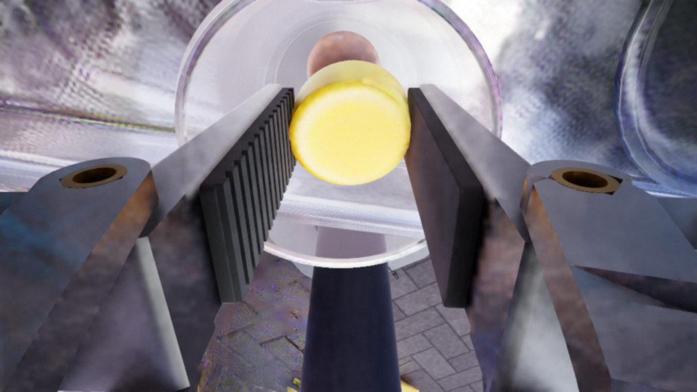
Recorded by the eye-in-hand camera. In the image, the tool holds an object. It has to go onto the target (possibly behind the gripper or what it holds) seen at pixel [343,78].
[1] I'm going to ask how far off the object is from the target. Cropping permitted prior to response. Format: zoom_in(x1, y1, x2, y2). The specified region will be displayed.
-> zoom_in(260, 0, 450, 190)
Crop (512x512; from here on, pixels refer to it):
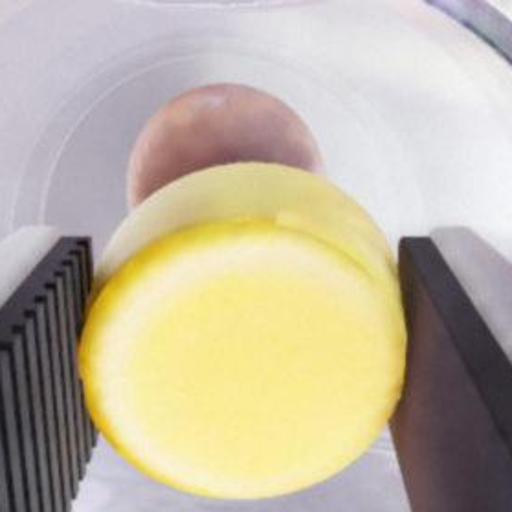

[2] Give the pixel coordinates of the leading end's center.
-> (244, 305)

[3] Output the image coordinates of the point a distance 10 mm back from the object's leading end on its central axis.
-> (244, 356)

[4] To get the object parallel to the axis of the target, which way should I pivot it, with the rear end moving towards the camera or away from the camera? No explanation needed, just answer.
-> Towards

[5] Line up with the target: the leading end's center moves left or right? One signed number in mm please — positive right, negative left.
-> -3

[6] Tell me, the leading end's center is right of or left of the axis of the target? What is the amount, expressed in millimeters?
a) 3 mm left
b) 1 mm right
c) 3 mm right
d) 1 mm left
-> c

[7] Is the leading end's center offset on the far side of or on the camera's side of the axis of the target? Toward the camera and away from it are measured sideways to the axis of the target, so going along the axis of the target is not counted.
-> Far side

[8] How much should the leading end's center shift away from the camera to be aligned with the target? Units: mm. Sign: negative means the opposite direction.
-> -4

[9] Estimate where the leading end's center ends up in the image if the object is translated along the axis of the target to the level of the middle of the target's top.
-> (244, 250)

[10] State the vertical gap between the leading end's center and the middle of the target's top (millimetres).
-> 17

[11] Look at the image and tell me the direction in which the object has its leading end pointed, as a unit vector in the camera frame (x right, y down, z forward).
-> [0.01, -0.66, 0.75]

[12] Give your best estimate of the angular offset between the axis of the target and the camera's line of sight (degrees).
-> 18

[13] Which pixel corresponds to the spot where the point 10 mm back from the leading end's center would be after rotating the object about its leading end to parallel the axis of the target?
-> (244, 345)

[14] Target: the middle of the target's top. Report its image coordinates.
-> (223, 212)

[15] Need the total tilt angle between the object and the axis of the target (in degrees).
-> 7

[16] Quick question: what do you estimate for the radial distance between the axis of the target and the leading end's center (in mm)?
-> 5
